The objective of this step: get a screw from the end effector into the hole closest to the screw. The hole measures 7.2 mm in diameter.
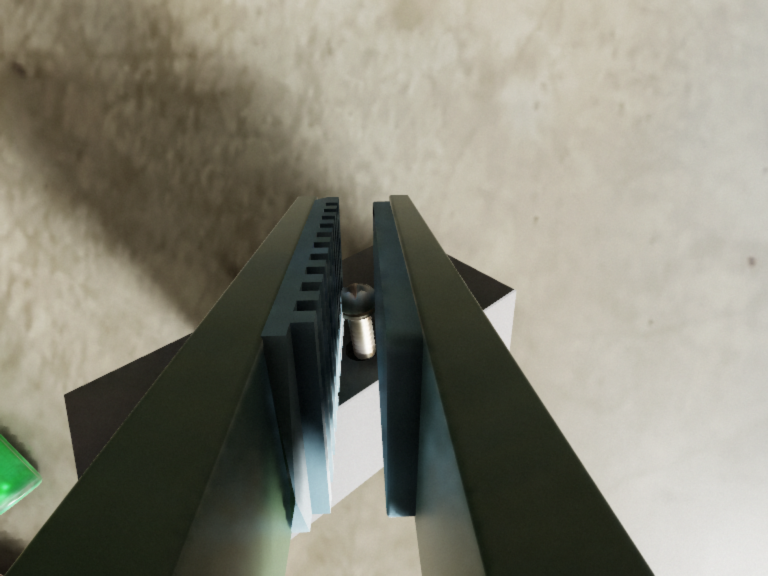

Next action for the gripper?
Shift the screw 2 mm to the far side. Then guide it straight in.
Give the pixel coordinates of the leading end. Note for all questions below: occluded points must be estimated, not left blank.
(365, 352)
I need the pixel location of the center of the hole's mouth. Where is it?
(362, 348)
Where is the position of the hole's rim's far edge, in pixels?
(359, 336)
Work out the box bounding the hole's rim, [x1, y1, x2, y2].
[344, 336, 379, 361]
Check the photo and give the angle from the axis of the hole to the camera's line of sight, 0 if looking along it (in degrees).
46°
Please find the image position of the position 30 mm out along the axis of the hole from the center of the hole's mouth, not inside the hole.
(339, 222)
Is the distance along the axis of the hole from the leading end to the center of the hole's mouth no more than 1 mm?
Yes
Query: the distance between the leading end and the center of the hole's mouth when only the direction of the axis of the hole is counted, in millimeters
1 mm
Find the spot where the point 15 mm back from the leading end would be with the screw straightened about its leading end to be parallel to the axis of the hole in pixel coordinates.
(355, 295)
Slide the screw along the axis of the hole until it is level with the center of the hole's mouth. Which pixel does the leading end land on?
(365, 354)
